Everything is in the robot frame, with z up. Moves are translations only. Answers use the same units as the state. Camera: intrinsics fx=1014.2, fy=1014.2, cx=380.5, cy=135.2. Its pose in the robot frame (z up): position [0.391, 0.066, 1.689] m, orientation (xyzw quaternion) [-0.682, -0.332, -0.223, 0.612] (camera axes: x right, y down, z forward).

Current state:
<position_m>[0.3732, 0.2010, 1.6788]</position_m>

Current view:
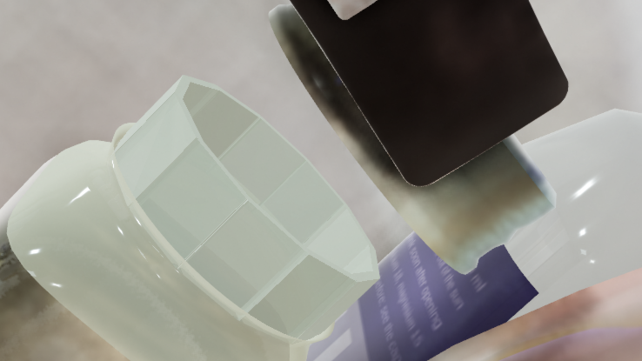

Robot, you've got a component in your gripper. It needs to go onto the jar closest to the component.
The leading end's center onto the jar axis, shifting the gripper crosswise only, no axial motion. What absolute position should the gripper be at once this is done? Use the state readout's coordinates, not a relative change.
[0.3683, 0.1988, 1.6788]
